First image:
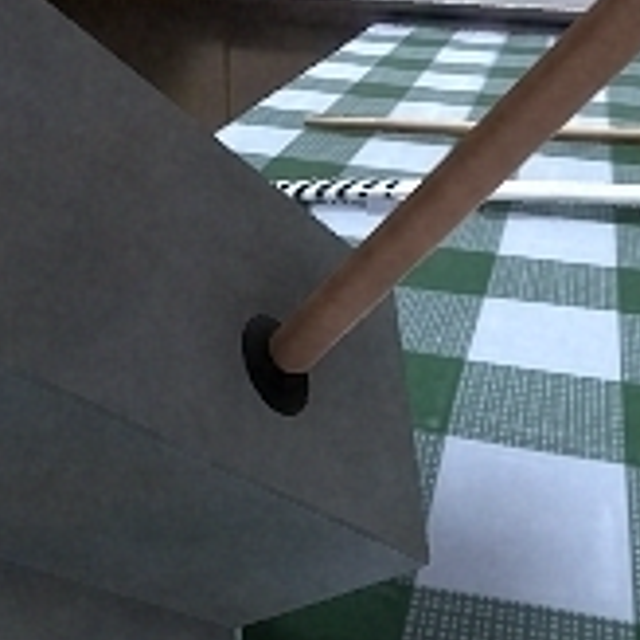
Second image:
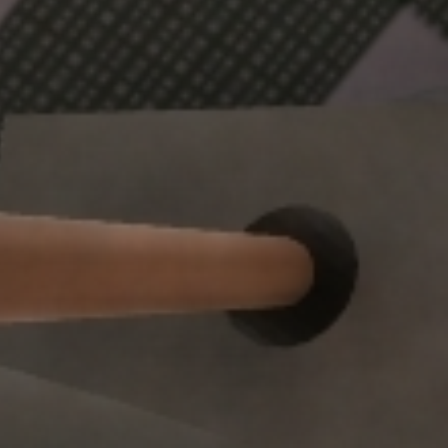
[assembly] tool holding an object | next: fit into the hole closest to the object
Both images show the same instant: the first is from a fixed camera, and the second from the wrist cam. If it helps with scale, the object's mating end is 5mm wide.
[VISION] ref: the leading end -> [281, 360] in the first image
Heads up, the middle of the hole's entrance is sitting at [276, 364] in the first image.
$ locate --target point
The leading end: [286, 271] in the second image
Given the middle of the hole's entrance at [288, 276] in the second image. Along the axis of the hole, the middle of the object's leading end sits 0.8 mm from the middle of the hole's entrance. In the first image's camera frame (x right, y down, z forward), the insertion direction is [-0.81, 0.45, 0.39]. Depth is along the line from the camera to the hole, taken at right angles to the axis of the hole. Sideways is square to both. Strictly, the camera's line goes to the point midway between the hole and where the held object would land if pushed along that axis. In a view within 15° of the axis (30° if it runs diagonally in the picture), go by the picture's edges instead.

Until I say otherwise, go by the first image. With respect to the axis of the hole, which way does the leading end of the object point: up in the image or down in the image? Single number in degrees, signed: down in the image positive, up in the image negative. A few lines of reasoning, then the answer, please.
Leading end at [281, 360]
30 mm back along its center line: [521, 122]
If it were straight, that would be at [583, 218]
The difference has a component of 116.0 px up in the image
At about 12.58 px/mm, that's 116.0 / 12.58 = 9.2 mm
Its rear end leans asin(9.2 / 30) = 18° that way, so its leading end points down in the image
Answer: +18
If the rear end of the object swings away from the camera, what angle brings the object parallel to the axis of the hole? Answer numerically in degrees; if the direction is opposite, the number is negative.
-7
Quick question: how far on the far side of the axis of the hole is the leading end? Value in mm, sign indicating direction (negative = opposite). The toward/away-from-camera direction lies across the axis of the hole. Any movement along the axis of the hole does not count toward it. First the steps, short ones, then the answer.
The first image: leading end at [281, 360], hole at [276, 364]
The second image: leading end at [286, 271], hole at [288, 276]
Let g be the gap along the axis, d the offset away from the first image's camera, and s the offset downward in the first image
s ≈ -0.1 mm
In the first image it looks 0.6 mm out along the axis: 0.84 g + 0.54 d = 0.6
In the second image it looks -0.1 mm across the axis (down is positive): 0.94 d - 0.34 s = -0.1
Solving: g = 0.8 mm, d = -0.1 mm
Answer: -0.1
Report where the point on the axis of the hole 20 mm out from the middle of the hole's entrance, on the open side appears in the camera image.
[465, 275]
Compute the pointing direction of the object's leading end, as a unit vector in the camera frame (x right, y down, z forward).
[-0.68, 0.70, 0.22]
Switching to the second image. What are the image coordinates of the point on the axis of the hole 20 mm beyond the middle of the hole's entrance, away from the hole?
[144, 167]
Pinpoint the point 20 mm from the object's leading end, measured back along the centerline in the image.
[164, 270]
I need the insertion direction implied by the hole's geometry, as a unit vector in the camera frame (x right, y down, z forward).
[0.50, 0.33, 0.80]
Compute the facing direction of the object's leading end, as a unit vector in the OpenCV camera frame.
[0.44, 0.02, 0.90]
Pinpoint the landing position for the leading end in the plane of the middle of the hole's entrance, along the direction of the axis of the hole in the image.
[291, 275]
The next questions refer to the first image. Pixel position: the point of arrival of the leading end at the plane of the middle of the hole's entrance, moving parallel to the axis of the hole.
[274, 363]
